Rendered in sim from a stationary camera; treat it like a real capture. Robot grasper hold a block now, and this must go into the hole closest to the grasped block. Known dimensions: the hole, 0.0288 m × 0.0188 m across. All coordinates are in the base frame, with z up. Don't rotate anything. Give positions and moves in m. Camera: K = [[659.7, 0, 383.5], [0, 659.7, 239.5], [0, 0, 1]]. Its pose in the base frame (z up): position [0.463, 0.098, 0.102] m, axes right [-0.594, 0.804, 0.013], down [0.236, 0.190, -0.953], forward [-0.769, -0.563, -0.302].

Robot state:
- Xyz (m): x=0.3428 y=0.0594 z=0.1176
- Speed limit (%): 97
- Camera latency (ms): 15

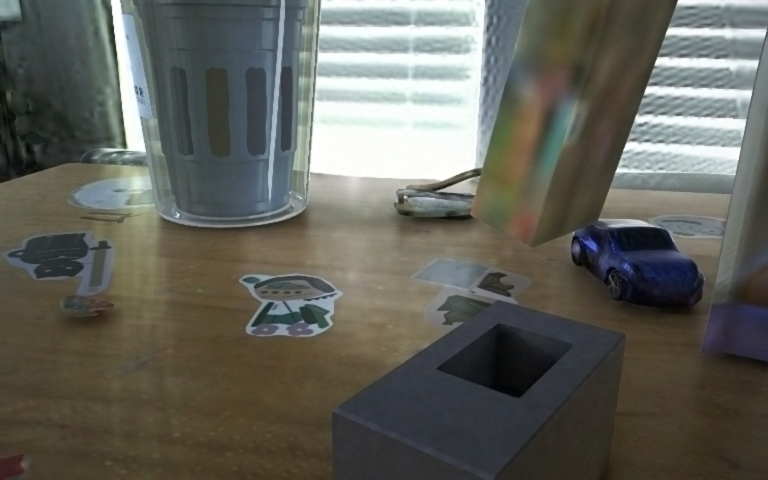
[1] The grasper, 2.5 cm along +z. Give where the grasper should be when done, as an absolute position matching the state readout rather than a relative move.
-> x=0.3428 y=0.0594 z=0.1426
